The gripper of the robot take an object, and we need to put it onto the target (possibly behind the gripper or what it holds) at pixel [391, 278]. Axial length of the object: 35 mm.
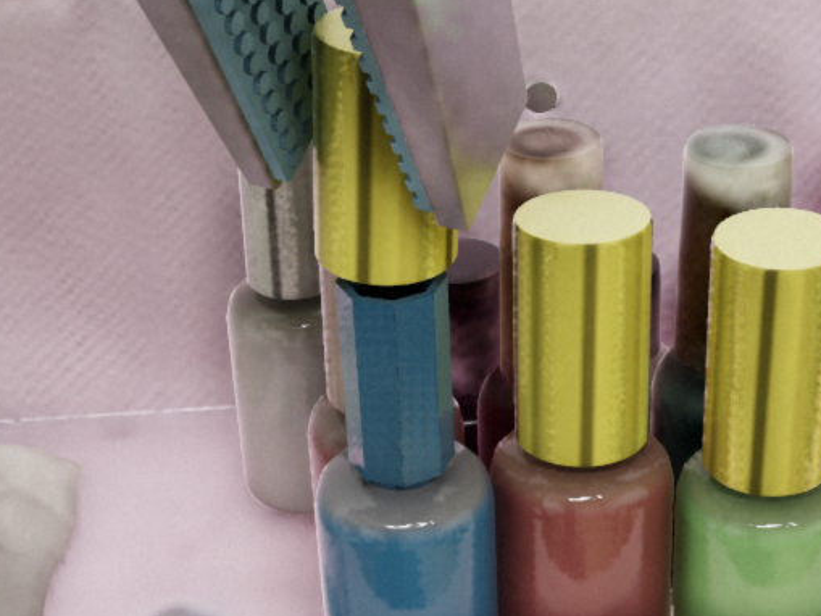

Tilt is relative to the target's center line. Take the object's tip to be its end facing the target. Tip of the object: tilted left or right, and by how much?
Left by 3°

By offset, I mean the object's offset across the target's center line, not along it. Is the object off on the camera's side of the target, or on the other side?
the other side

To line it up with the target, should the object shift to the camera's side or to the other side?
the camera's side

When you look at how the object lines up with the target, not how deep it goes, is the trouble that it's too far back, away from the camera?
Yes
